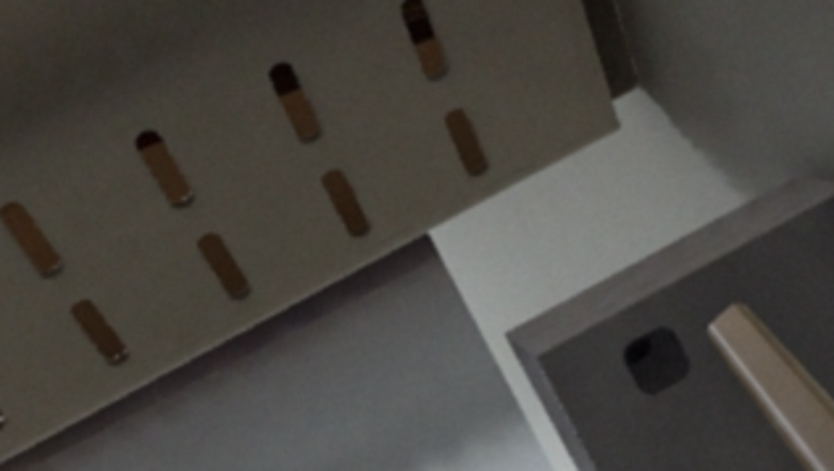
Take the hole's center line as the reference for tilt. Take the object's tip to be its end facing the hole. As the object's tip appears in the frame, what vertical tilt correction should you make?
Tip tilted down
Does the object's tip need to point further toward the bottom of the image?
Yes
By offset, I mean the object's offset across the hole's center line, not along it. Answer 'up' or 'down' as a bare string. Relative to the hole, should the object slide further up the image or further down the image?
down
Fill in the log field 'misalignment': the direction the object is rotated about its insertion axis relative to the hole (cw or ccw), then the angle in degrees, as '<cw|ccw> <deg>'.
ccw 16
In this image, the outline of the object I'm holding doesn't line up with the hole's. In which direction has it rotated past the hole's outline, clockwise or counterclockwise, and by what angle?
Counterclockwise, 16°.
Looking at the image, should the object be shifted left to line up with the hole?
Yes
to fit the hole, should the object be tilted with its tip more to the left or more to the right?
left
